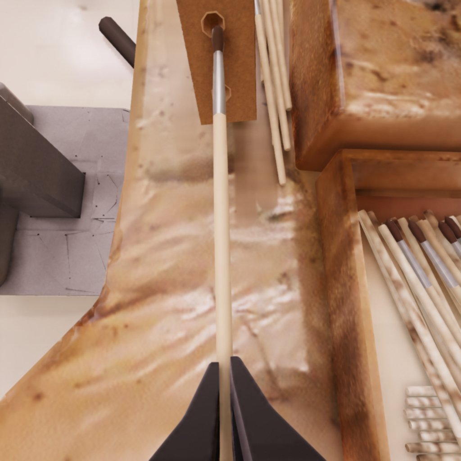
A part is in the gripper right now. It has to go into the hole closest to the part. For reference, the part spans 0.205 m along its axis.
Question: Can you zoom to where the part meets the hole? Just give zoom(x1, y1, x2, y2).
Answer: zoom(170, 0, 270, 100)
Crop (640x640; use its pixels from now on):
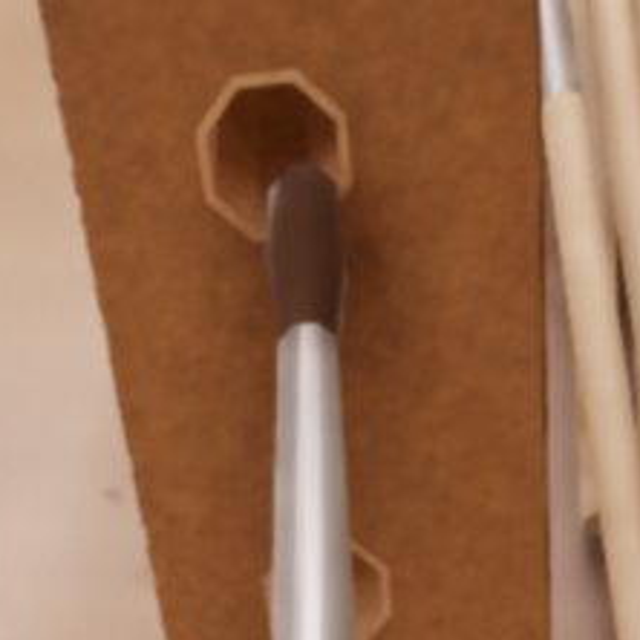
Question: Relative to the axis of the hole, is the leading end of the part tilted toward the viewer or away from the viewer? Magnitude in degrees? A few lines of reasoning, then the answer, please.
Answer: If it were straight, the part would be seen about 23° from end-on
It's seen about 40° from end-on
Its tail end leans 40 - 23 = 17° away from the viewer, so its leading end points toward the viewer
Answer: 17° toward
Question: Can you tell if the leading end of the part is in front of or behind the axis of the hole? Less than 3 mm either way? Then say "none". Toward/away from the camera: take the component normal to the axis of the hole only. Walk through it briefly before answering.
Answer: Leading end at (304, 158), hole at (274, 158)
Gap along the axis ≈ 1.4 mm
Pushed straight in, it lands at (303, 149)
Its miss has a component of 9.6 px toward the viewer
Scale that way ≈ 14.36 px/mm
Offset = 9.6 / 14.36 = 0.7 mm
Answer: none
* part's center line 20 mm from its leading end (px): (309, 367)
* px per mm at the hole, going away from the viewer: 14.3
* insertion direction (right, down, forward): [-0.03, -0.84, 0.55]
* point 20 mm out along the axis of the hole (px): (274, 287)
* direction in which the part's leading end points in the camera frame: [-0.03, -0.96, 0.27]
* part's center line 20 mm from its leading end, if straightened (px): (306, 287)
